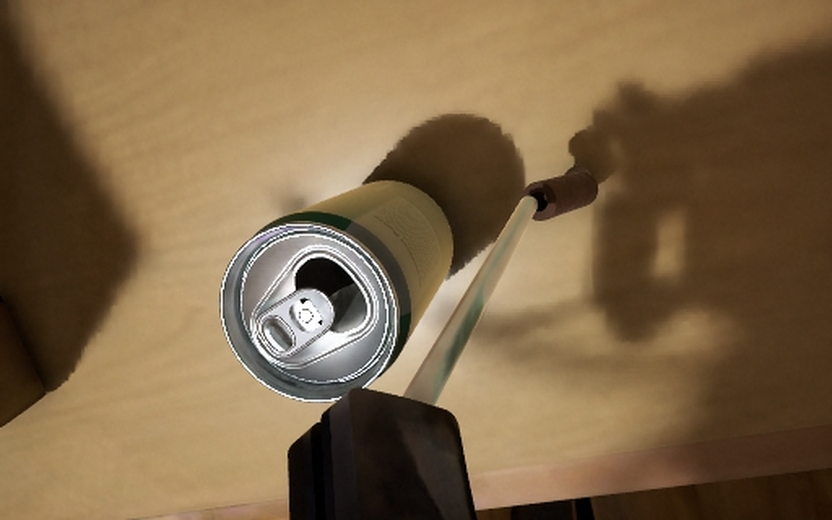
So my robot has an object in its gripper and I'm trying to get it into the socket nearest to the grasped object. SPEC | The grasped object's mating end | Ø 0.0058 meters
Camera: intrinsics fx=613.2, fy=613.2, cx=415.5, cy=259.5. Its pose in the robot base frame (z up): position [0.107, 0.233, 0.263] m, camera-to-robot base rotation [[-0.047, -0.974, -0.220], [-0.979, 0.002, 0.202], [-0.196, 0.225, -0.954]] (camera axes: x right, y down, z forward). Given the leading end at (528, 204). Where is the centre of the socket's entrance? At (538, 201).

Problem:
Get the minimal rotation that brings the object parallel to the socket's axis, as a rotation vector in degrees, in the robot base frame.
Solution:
[-16, 10, -5]
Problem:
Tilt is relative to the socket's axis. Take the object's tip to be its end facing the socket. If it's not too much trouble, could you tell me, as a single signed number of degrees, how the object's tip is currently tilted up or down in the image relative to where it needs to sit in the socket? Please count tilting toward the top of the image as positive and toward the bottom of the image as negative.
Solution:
+15.5°
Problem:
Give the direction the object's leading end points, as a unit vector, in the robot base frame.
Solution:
[0.20, -0.16, -0.97]
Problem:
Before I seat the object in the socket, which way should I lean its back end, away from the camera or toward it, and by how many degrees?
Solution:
Away from the camera, by 12.1 degrees.
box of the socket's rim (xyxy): [529, 191, 547, 211]
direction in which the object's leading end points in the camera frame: [0.34, -0.41, 0.85]
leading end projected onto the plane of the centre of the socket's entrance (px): (537, 201)
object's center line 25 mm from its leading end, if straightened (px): (489, 216)
